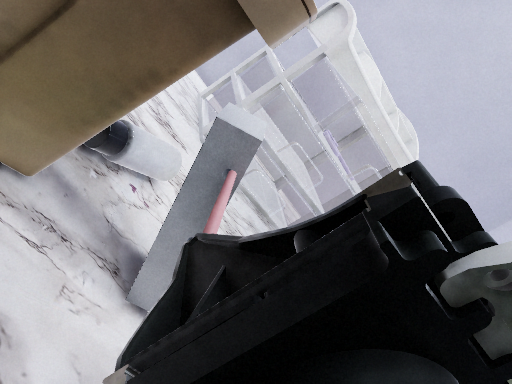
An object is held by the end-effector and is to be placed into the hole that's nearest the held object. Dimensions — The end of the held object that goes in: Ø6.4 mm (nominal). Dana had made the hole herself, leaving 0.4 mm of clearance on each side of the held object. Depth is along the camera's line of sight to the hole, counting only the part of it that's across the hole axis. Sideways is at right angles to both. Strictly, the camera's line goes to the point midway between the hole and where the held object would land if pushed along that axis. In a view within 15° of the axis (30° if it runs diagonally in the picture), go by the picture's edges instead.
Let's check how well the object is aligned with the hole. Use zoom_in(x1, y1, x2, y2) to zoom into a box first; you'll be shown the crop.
zoom_in(180, 150, 280, 250)
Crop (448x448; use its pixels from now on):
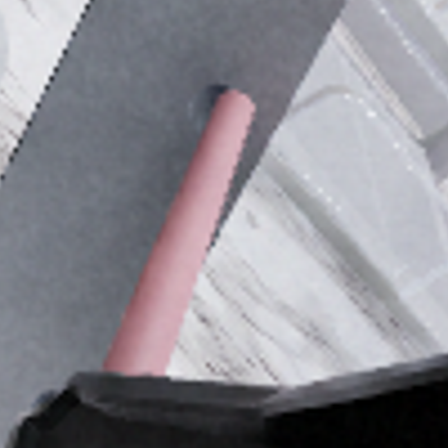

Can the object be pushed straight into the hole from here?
Not yet. Tilt the object's back end 25 deg nearer to the camera, pivoting on its leading end. Shift the object 2 mm to the left and 3 mm further from the camera. Then push it straight in.
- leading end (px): (236, 102)
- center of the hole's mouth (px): (218, 112)
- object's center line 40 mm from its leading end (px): (145, 341)
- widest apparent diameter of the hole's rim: 59 px
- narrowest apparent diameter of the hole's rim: 56 px
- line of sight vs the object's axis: 43 deg
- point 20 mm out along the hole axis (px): (197, 163)
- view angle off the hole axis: 18 deg
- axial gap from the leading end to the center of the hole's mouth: 3 mm
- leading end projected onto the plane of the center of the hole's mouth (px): (239, 95)
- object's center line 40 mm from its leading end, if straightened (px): (192, 213)
